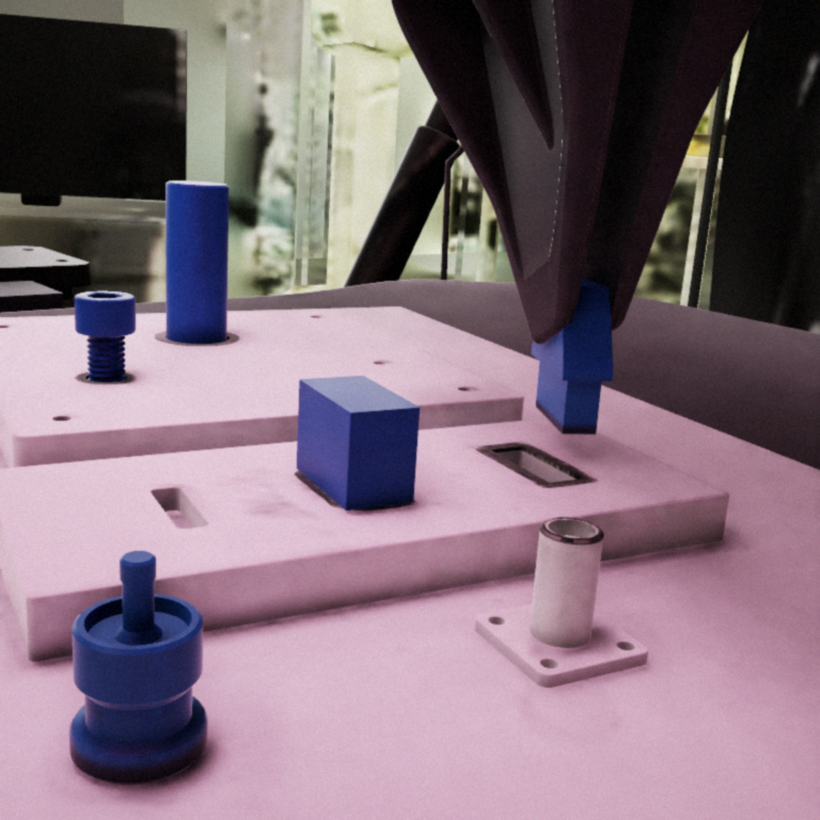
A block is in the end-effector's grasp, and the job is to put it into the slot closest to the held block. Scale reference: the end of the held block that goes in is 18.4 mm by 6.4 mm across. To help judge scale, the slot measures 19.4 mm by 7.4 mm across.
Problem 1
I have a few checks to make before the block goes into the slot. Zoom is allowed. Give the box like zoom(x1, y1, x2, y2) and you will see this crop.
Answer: zoom(430, 220, 690, 480)
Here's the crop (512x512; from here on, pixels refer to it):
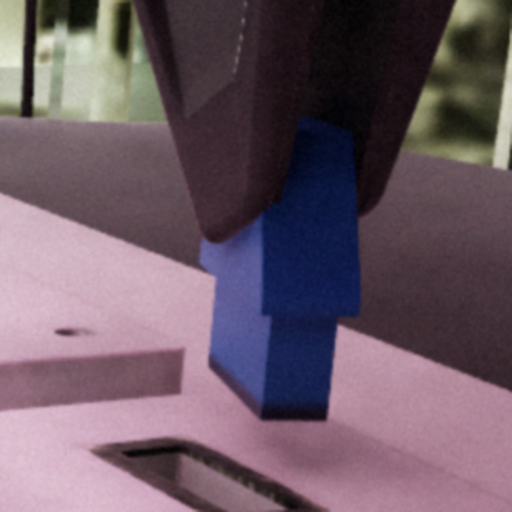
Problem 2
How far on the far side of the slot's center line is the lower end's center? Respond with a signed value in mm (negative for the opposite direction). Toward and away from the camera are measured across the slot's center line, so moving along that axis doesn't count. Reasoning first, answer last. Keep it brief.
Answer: Lower end at [264, 392], slot at [206, 478]
Gap along the axis ≈ 5.6 mm
Pushed straight in, it lands at [259, 447]
Its miss has a component of 36.7 px further from the camera
Scale that way ≈ 3.12 px/mm
Offset = 36.7 / 3.12 = 11.8 mm
Answer: 11.8
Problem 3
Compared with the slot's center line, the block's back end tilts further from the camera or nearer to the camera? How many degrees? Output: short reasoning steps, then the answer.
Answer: If it were straight, the block would be seen about 75° from end-on
It's seen about 74° from end-on
Its back end leans 75 - 74 = 1° nearer to the camera, so its lower end points further from the camera
Answer: Nearer, 1 deg
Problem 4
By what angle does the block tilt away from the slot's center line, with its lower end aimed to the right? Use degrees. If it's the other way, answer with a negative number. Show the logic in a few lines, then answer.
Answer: Lower end at [264, 392]
20 mm back along its center line: [284, 190]
If it were straight, that would be at [286, 190]
The difference has a component of 1.8 px to the left
At about 10.71 px/mm, that's 1.8 / 10.71 = 0.2 mm
Its back end leans asin(0.2 / 20) = 1° that way, so its lower end points to the right
Answer: 1
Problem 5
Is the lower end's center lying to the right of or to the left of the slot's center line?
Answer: Right
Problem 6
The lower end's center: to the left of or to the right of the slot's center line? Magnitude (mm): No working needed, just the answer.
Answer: Right, 4.6 mm
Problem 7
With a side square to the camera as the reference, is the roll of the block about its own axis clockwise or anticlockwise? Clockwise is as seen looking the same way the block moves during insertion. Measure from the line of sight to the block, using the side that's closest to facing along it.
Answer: Anticlockwise
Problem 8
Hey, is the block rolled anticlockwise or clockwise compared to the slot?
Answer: Clockwise
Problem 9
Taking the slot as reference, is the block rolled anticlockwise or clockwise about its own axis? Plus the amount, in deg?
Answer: Clockwise, 19 deg
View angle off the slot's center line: 72 deg
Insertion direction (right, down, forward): [-0.06, 0.96, 0.27]
